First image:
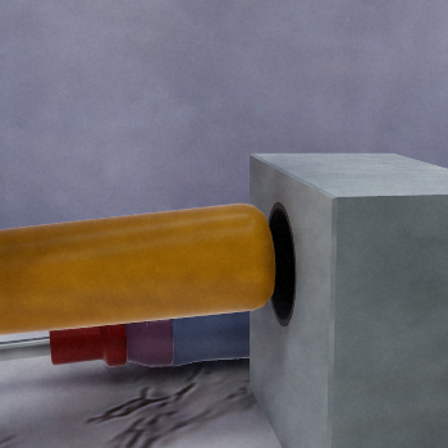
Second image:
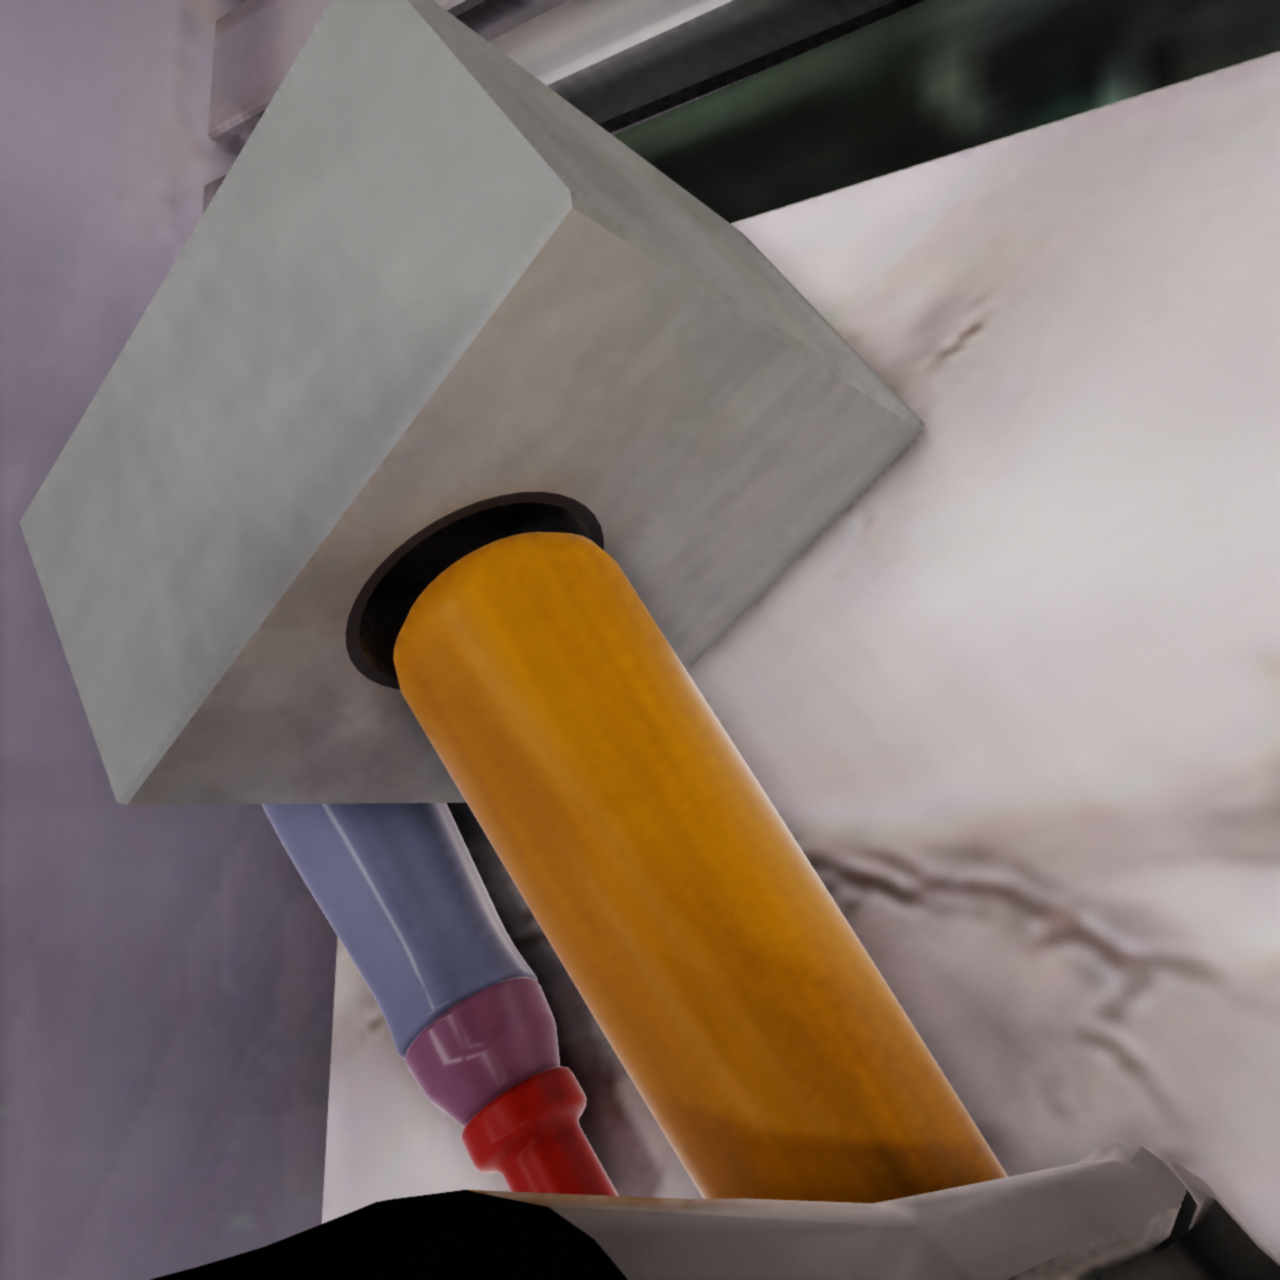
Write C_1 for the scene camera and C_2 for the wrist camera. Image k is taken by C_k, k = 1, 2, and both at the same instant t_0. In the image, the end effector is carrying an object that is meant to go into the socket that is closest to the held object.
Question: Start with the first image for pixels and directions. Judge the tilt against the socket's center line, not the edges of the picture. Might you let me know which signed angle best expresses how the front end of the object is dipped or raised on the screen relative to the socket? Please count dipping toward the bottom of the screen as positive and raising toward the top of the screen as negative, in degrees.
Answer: -2.9°
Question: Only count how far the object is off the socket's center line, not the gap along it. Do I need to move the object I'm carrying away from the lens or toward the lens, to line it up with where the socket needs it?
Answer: I need to move it away from the lens.
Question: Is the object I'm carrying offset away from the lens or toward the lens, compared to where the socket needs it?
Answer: It's offset toward the lens.
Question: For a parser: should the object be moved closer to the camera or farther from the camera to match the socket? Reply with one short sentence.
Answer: It should be moved farther from the camera.
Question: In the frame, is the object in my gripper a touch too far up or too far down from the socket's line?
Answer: up
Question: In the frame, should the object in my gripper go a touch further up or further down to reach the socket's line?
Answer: down
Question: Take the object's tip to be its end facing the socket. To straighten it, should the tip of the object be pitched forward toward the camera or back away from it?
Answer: The tip should be pitched back away from the camera.
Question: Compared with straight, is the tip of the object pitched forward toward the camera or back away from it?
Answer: The tip is pitched forward toward the camera.
